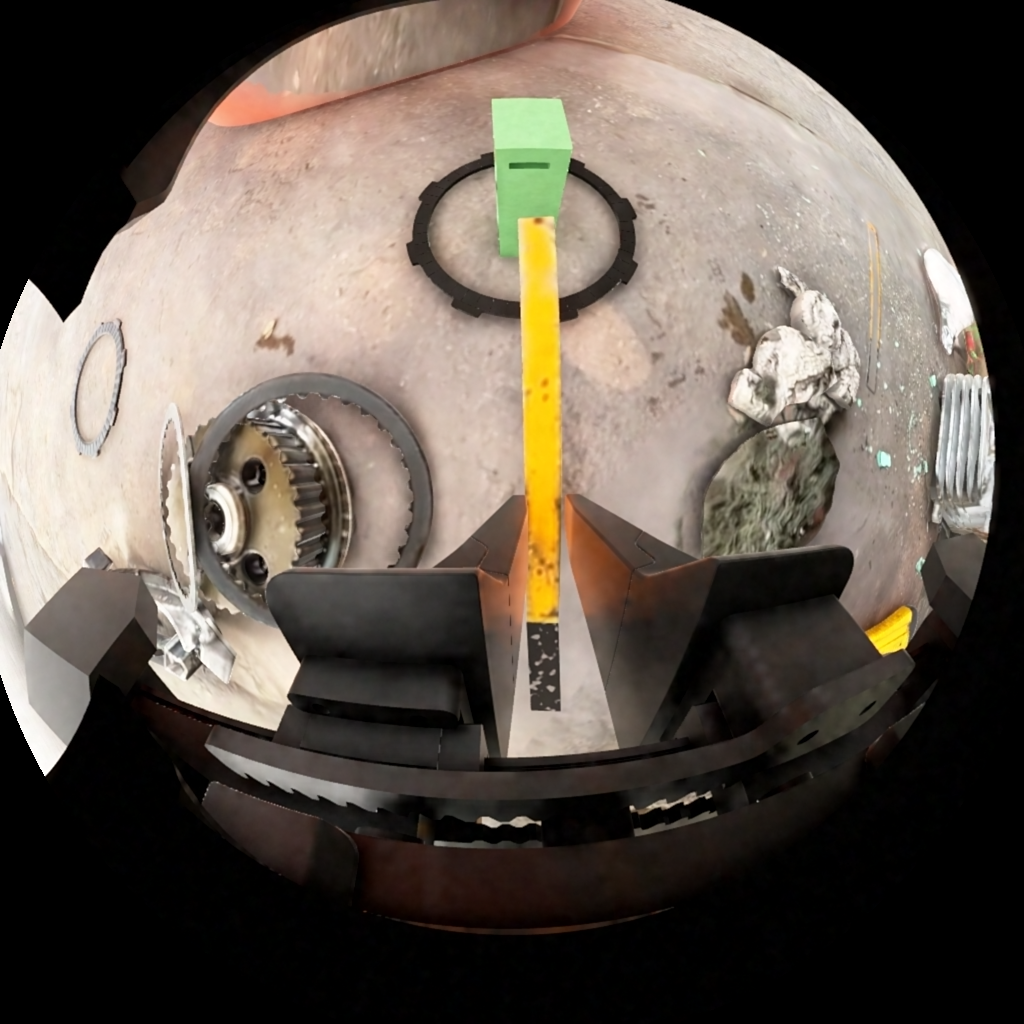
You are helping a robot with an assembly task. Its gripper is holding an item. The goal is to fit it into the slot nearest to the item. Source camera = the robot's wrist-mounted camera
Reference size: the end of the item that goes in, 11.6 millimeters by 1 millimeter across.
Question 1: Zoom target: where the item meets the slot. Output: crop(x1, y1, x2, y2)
crop(410, 130, 640, 360)
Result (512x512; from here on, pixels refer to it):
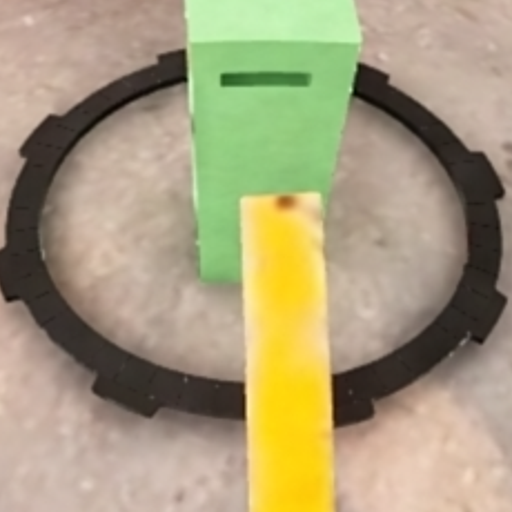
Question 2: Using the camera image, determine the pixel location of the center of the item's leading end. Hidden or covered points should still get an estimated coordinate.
[280, 195]
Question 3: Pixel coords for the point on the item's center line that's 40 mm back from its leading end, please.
[292, 439]
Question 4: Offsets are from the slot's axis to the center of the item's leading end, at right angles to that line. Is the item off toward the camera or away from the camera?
away from the camera
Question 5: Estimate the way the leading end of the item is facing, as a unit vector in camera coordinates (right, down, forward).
[-0.03, -0.97, -0.22]
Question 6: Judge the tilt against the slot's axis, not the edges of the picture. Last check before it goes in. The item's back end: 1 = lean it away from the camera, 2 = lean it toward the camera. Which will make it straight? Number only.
2
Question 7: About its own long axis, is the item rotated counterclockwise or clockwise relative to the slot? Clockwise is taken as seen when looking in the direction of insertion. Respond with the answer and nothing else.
counterclockwise
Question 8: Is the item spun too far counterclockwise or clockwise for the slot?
Counterclockwise
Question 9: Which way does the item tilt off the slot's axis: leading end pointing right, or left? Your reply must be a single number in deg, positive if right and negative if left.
2
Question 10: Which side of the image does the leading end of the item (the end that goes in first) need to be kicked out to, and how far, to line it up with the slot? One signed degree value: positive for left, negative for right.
2°
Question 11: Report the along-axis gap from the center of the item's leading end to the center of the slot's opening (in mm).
24.2 mm
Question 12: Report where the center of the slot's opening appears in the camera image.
[265, 79]
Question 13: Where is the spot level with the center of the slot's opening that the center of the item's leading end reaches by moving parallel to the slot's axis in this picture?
[268, 88]
